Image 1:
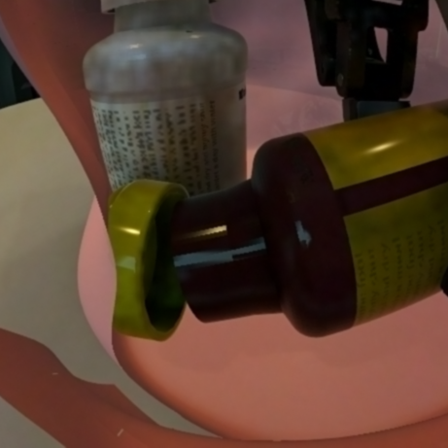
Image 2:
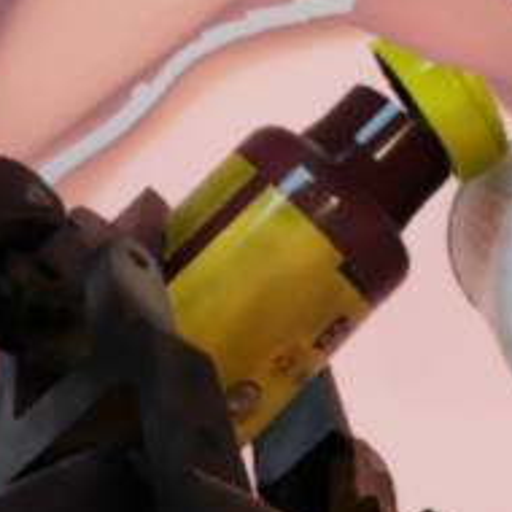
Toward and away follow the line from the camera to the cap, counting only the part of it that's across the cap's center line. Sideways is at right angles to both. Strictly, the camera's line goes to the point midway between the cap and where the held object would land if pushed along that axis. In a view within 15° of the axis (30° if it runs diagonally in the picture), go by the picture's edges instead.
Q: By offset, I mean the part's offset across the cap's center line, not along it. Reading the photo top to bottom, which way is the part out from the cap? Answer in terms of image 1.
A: Toward the top
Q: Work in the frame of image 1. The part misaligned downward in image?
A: No
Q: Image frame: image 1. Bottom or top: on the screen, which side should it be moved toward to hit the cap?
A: bottom
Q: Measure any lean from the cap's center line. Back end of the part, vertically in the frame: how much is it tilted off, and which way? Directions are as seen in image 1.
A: 17°, up
